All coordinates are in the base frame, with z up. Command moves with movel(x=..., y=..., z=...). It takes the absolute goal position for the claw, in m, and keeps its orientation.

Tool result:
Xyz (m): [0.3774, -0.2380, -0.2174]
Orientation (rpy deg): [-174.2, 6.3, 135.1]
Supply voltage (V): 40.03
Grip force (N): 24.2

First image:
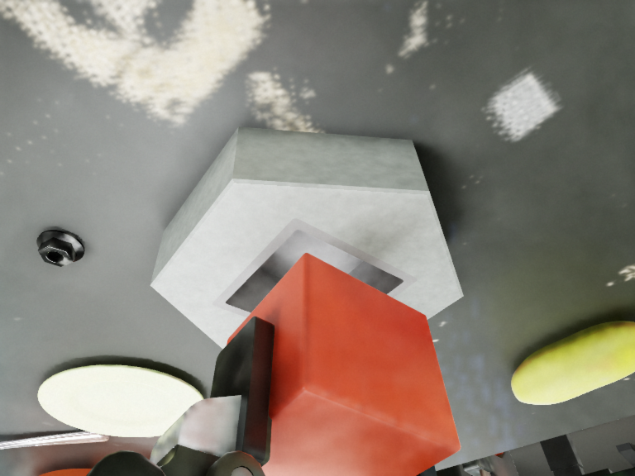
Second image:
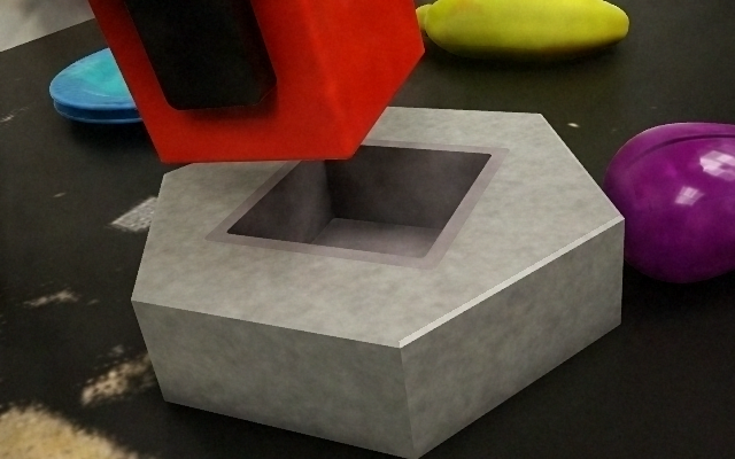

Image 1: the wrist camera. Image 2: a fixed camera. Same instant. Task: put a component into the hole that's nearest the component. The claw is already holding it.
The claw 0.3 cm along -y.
movel(x=0.3774, y=-0.2410, z=-0.2174)
